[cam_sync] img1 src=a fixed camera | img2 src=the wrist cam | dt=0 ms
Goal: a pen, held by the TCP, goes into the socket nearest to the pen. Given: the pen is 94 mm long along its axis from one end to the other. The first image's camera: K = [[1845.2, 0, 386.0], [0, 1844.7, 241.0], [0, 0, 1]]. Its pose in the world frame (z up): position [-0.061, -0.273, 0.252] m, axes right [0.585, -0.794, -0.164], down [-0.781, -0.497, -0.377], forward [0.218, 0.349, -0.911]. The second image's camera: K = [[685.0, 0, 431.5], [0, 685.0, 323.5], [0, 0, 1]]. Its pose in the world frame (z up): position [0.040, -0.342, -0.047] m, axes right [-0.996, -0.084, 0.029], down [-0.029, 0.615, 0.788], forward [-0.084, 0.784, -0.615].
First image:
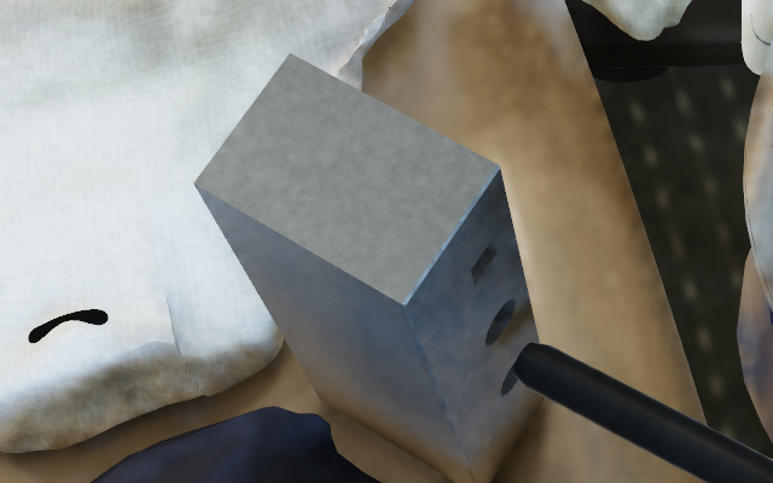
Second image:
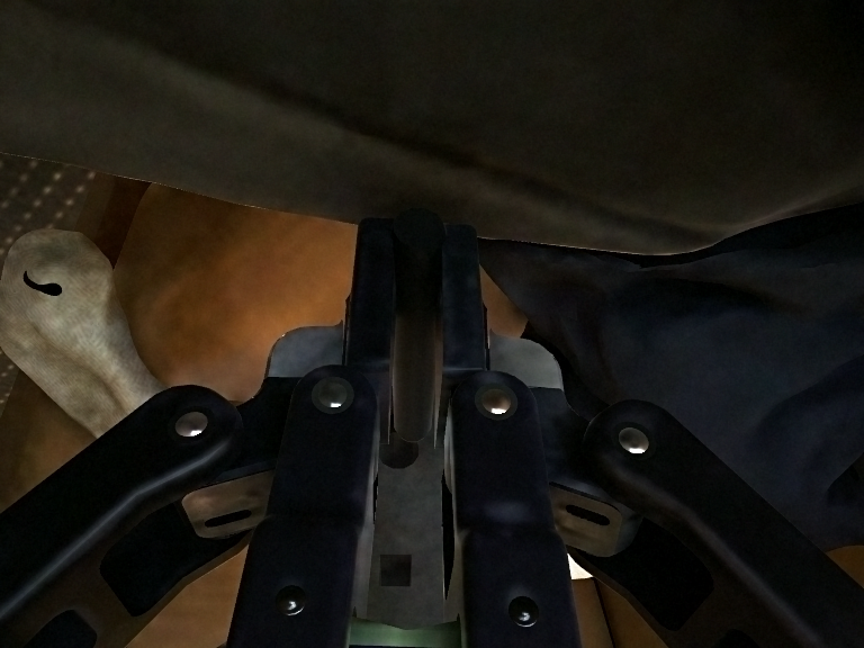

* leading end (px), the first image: (524, 359)
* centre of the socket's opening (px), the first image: (500, 322)
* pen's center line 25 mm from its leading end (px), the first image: (617, 408)
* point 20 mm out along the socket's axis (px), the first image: (574, 364)
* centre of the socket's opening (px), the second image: (398, 450)
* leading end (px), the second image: (412, 428)
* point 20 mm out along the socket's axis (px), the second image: (398, 416)
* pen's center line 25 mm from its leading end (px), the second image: (413, 392)
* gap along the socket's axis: 8.9 mm
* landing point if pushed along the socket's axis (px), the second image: (411, 442)
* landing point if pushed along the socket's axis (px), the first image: (491, 340)

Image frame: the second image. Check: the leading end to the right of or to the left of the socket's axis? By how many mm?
4.1 mm right

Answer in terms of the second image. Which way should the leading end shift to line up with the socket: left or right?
left

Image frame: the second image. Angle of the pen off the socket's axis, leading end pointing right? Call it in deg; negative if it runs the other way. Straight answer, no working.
0

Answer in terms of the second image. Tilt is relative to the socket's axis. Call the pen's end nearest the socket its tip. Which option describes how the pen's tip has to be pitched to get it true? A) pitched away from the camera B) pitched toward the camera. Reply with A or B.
B

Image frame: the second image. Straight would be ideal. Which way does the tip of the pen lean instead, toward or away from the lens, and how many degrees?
Away from the lens, 7°

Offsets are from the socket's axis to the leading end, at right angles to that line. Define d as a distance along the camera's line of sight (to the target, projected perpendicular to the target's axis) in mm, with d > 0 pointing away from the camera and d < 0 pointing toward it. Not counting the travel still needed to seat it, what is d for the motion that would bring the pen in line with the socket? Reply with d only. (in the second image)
-2.5

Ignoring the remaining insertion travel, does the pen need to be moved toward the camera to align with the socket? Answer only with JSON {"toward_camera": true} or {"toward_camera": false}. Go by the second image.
{"toward_camera": true}
